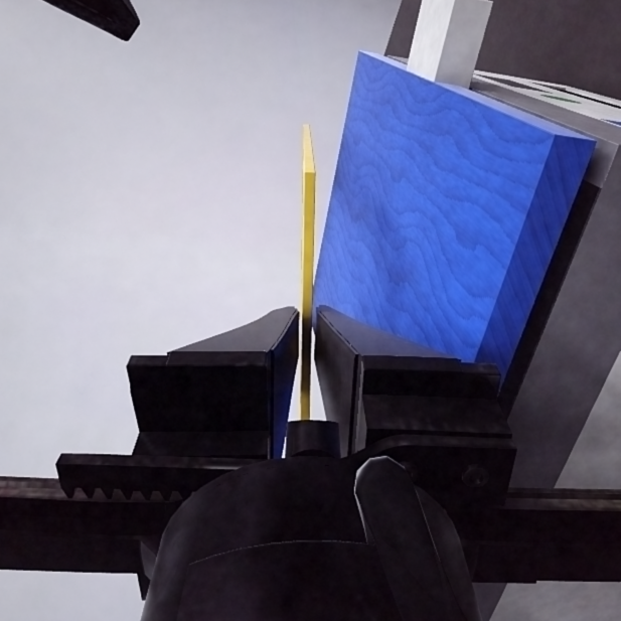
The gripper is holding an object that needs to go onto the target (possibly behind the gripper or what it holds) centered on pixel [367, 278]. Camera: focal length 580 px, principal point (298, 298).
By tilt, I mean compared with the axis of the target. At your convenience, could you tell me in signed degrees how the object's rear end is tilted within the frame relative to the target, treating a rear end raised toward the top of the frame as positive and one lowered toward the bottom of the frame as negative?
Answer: -5°
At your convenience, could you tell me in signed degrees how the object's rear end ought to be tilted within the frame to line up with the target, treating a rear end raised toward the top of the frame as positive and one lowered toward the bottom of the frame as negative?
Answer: +5°
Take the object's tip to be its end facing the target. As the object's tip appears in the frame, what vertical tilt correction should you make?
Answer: Tip tilted down
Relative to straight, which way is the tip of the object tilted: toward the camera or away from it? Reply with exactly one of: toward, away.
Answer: toward
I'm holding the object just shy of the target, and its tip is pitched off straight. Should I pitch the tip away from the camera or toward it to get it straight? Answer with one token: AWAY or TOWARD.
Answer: AWAY
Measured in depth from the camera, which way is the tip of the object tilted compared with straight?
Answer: Toward the camera
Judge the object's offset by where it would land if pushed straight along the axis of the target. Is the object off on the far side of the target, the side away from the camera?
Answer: Yes
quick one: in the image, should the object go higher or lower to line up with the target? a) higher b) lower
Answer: b
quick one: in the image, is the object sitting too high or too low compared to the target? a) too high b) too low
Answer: a
